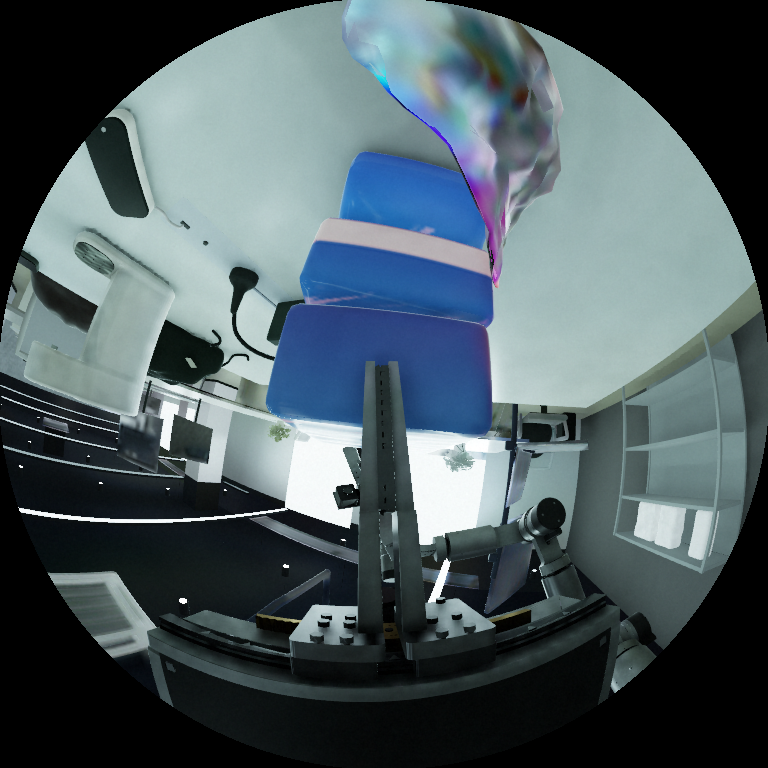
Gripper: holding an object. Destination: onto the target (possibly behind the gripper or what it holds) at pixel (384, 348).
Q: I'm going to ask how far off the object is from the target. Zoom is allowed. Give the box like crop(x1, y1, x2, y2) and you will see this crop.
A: crop(220, 180, 600, 560)
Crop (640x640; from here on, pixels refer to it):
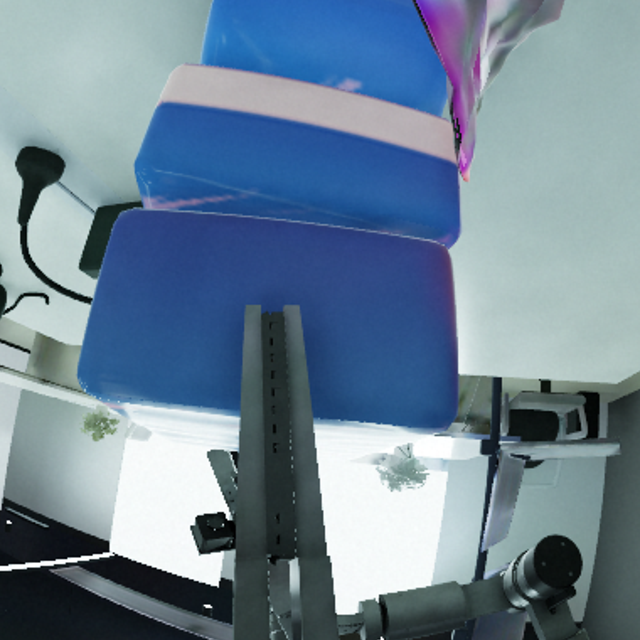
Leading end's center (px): (275, 307)
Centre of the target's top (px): (277, 284)

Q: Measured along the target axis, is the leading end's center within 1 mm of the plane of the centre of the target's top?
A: No
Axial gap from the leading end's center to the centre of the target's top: 11 mm
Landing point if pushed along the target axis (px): (278, 283)

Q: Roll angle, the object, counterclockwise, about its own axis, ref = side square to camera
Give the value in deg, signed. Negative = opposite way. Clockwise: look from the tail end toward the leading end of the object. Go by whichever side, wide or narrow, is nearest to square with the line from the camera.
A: -0.5

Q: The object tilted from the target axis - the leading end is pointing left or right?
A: Left

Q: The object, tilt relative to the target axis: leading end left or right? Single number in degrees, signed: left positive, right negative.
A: 2.9

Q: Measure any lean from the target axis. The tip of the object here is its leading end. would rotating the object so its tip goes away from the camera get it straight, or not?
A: no

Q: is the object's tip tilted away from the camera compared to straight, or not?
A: yes

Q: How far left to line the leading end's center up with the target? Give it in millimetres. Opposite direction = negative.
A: 1

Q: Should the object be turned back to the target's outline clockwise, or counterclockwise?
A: clockwise

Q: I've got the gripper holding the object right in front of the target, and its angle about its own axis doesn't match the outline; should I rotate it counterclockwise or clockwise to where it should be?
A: Rotate it 4.5° clockwise.
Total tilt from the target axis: 4.8 degrees
